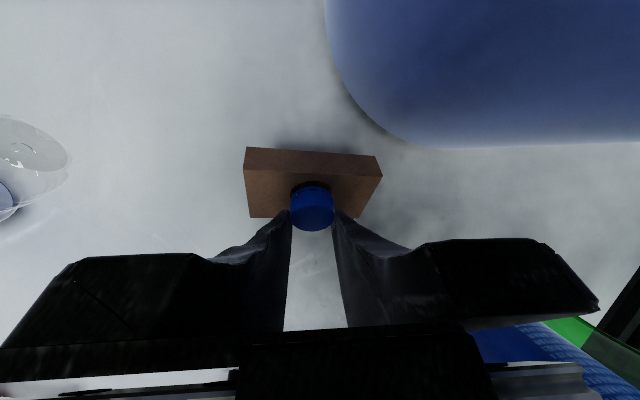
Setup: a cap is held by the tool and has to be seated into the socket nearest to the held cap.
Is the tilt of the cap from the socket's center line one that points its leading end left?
no
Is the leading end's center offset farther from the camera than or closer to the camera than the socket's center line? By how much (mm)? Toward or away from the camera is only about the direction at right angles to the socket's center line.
1 mm farther
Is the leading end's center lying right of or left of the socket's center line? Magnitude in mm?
0 mm
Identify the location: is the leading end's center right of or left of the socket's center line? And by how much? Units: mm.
0 mm
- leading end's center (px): (312, 201)
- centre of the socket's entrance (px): (311, 195)
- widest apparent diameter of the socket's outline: 43 px
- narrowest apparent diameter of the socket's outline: 27 px
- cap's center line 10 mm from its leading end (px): (312, 213)
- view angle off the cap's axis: 48 degrees
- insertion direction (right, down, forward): [-0.11, -0.79, 0.61]
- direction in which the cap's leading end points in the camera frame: [-0.05, -0.74, 0.67]
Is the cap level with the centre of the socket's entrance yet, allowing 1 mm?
no
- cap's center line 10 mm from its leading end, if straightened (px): (313, 213)
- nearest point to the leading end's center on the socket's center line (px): (312, 201)
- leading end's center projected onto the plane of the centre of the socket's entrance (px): (311, 196)
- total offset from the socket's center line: 1 mm
